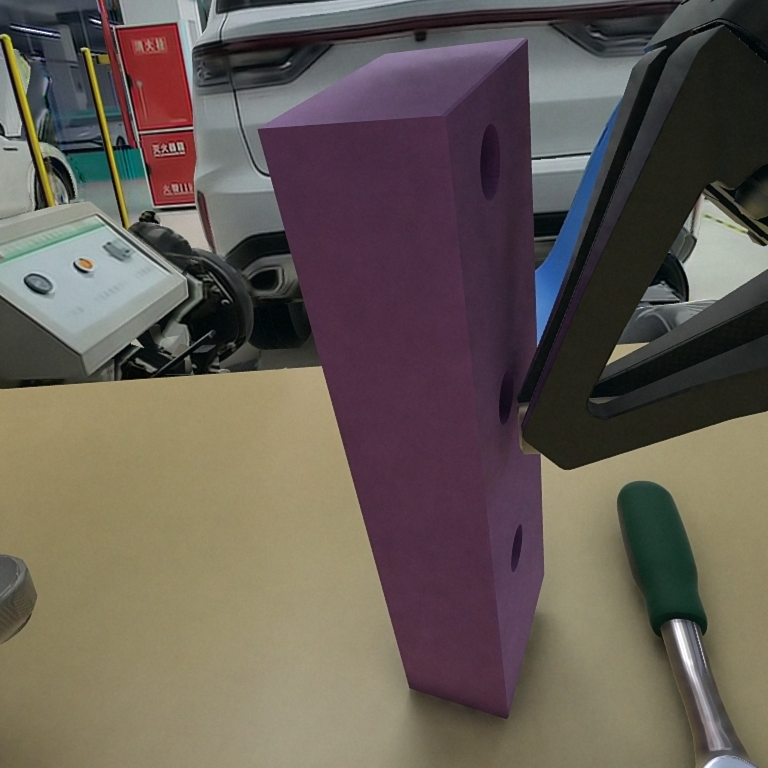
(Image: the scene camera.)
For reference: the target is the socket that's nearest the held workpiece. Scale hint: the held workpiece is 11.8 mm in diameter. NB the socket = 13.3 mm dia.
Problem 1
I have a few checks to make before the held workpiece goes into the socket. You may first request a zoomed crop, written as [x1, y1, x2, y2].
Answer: [420, 320, 640, 540]
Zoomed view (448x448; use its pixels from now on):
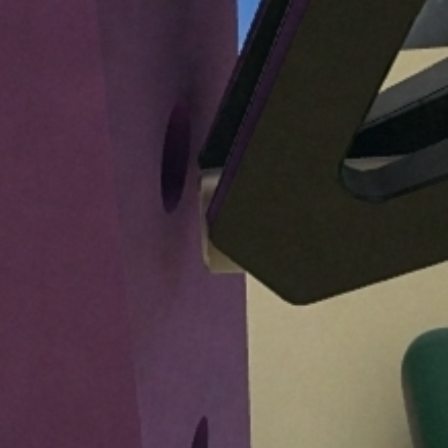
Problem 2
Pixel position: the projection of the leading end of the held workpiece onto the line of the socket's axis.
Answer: (203, 158)
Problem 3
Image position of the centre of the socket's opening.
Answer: (176, 155)
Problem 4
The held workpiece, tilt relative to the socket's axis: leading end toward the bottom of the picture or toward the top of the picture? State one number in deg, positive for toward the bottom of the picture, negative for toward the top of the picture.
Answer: 11
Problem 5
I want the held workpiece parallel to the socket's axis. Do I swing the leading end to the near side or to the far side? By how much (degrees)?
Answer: 9° to the far side
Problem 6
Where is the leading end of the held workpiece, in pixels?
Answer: (202, 221)
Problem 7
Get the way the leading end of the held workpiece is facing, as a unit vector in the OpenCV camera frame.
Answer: [-0.97, 0.08, 0.24]
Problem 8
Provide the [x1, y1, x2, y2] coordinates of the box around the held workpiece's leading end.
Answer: [197, 169, 206, 273]
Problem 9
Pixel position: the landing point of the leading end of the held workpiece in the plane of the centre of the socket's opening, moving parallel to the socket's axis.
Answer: (175, 217)
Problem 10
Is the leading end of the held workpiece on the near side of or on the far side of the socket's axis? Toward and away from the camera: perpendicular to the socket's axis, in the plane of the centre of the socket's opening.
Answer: Far side
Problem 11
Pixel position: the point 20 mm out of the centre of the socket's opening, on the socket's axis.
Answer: (362, 176)
